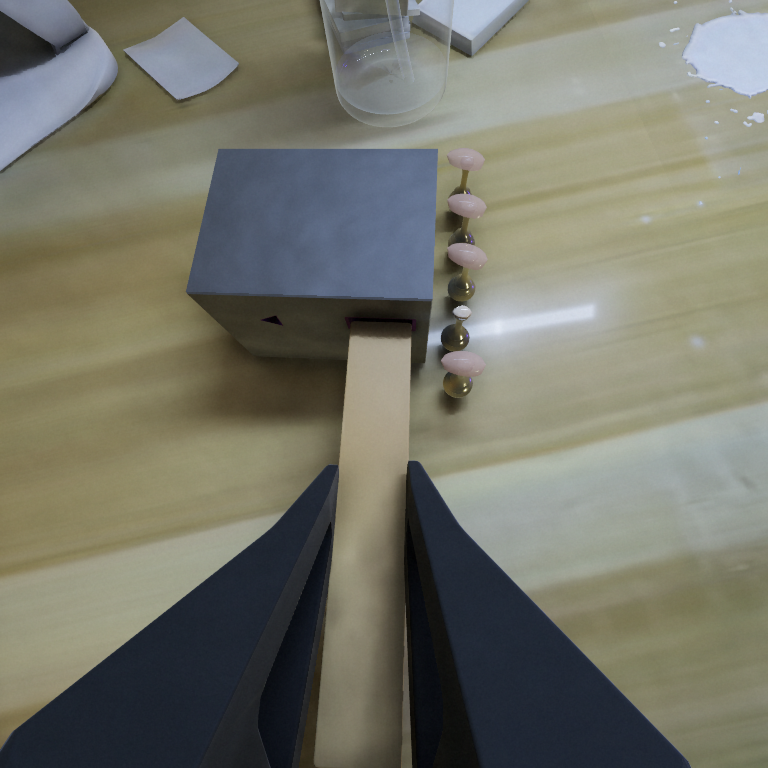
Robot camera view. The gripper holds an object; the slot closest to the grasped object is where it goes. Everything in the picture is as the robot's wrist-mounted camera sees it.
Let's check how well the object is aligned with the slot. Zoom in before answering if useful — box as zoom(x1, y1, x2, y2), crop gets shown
zoom(250, 290, 550, 590)
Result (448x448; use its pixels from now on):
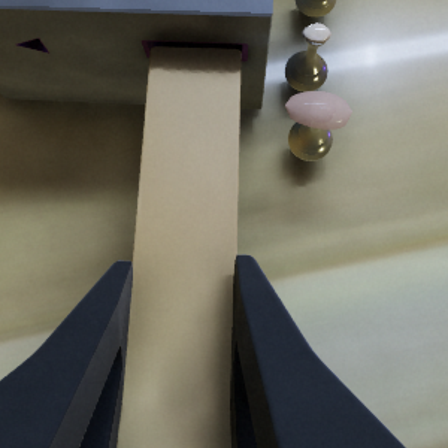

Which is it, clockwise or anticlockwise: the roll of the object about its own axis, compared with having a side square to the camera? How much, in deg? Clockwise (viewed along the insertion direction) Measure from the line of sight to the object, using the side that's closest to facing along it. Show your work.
Across its leading end, its midline runs from [151, 54] to [240, 56]
Square to the camera, that would run from [151, 52] to [240, 57]
So it's rolled about 3° anticlockwise
Final answer: Anticlockwise, 3 degrees

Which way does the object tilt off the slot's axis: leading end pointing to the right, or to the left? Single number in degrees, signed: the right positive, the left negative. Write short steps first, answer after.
Leading end at [196, 55]
50 mm back along its center line: [183, 288]
If it were straight, that would be at [178, 290]
The difference has a component of 4.8 px to the right
At about 5.2 px/mm, that's 4.8 / 5.2 = 0.9 mm
Its rear end leans asin(0.9 / 50) = 1° that way, so its leading end points to the left
Final answer: -1

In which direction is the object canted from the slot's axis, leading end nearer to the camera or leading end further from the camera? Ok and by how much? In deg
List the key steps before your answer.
If it were straight, the object would be seen about 66° from end-on
It's seen about 61° from end-on
Its rear end leans 66 - 61 = 5° nearer to the camera, so its leading end points further from the camera
Final answer: Further, 5 degrees

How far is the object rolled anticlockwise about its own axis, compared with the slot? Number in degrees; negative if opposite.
-2

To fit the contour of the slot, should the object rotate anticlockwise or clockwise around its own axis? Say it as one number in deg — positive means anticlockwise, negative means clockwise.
+2
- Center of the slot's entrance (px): [195, 51]
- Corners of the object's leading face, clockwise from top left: [150, 45], [241, 47], [240, 64], [153, 62]
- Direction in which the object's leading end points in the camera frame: [0.04, -0.93, 0.36]
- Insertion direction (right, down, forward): [0.07, -0.96, 0.28]
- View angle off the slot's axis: 65 degrees
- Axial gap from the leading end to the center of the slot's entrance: 1.1 mm
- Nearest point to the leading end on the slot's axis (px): [195, 55]
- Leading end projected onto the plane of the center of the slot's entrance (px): [196, 50]
